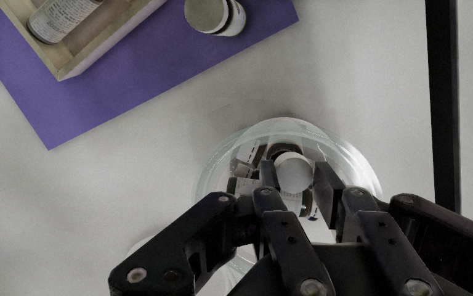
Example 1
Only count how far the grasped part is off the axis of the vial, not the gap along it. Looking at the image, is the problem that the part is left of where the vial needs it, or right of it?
It's right of it.
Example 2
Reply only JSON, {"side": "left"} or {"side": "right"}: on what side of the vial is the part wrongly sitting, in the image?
{"side": "right"}
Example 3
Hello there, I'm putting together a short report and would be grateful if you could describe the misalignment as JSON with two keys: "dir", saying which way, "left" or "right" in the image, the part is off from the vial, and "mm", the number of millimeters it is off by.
{"dir": "right", "mm": 3.4}
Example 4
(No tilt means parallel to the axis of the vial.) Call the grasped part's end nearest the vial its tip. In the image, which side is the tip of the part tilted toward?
Left
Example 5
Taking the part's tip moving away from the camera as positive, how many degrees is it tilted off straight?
6°
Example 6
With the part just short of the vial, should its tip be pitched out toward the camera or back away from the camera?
Out toward the camera
